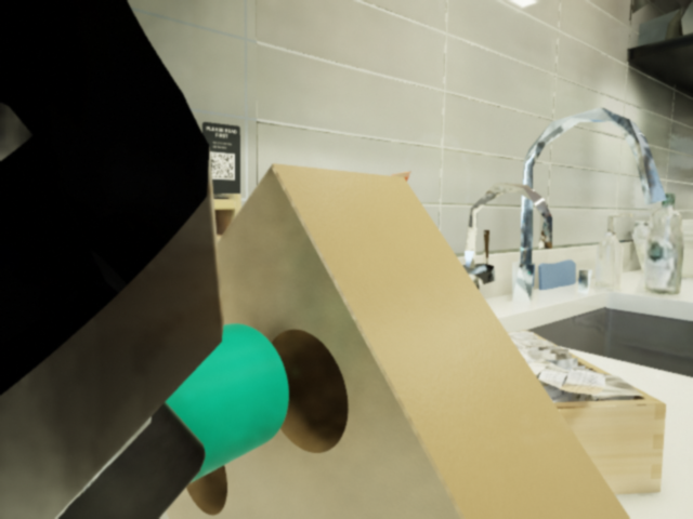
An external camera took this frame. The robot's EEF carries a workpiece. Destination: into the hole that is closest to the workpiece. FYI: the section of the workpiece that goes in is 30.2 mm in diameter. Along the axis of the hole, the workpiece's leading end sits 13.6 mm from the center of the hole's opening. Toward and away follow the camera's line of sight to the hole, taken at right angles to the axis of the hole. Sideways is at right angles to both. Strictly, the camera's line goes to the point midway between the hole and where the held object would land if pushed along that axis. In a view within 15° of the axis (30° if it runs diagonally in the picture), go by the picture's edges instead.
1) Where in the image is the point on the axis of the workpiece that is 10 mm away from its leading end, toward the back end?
[209, 395]
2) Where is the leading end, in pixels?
[241, 384]
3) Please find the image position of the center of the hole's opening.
[301, 390]
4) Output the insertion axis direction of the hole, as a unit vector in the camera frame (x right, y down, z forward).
[0.67, -0.07, 0.74]
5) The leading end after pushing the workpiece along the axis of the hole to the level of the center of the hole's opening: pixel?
[284, 370]
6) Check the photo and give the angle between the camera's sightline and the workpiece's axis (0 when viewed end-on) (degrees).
47°
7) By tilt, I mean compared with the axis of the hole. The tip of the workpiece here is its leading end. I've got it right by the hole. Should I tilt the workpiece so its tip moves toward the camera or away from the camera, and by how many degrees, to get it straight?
Tip toward the camera, 11°
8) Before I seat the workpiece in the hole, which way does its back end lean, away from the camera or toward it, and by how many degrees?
Toward the camera, by 11 degrees.
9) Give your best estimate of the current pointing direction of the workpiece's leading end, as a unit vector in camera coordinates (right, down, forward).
[0.52, -0.03, 0.85]
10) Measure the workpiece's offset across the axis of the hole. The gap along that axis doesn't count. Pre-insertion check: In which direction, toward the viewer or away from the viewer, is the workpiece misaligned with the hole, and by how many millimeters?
Away from the viewer, 4.3 mm
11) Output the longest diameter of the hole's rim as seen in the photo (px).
127 px
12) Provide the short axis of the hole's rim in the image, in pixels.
79 px
